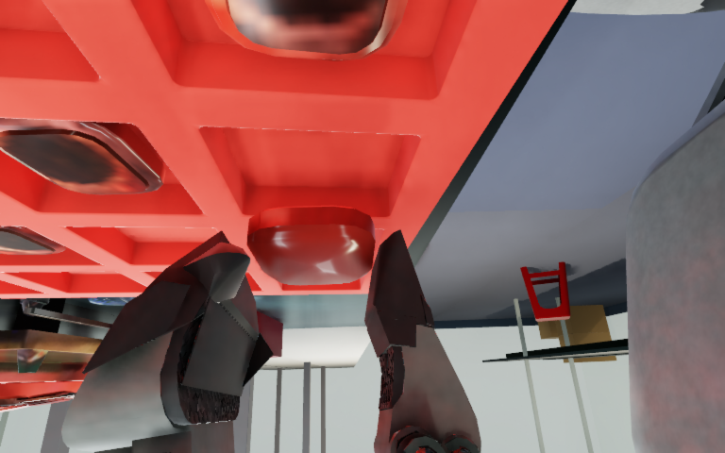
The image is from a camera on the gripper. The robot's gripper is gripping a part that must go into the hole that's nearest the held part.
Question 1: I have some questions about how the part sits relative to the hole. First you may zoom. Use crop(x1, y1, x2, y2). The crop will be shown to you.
crop(110, 10, 490, 390)
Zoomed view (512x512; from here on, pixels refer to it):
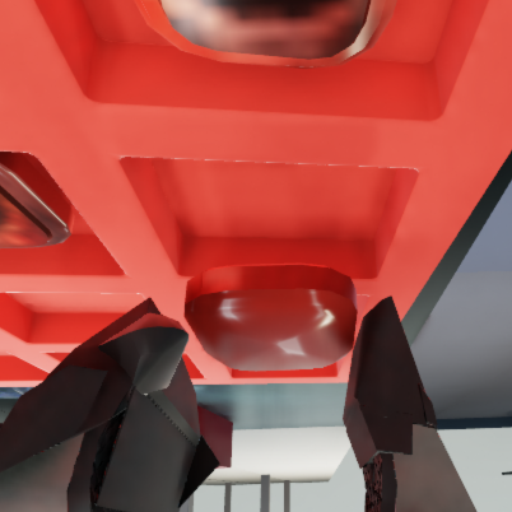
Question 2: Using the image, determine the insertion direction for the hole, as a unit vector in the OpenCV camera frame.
[-0.04, -0.93, 0.35]
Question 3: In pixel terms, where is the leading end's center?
x=276, y=302
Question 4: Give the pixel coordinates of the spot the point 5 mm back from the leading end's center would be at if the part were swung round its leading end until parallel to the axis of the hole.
x=276, y=325
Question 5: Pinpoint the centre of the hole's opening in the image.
x=277, y=233
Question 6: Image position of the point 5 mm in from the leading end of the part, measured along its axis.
x=275, y=324
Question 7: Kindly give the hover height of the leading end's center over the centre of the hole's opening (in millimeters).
15.0 mm
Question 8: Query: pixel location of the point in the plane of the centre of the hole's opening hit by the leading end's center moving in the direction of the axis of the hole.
x=276, y=239
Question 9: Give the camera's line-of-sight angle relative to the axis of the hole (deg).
63°
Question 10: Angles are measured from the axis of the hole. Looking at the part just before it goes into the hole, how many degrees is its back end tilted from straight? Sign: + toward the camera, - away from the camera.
+6°
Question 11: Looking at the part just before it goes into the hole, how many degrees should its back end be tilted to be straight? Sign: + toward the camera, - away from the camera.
-6°
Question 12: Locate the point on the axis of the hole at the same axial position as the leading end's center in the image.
x=277, y=298
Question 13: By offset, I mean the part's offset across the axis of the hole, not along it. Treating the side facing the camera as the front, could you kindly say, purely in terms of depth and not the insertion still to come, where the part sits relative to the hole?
Behind it
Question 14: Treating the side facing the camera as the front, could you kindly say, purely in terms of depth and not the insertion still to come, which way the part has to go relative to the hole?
Toward the front
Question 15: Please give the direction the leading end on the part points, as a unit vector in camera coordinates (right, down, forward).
[-0.04, -0.89, 0.45]
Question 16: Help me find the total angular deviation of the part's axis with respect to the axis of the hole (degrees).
6°
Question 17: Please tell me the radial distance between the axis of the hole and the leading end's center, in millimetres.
2.7 mm
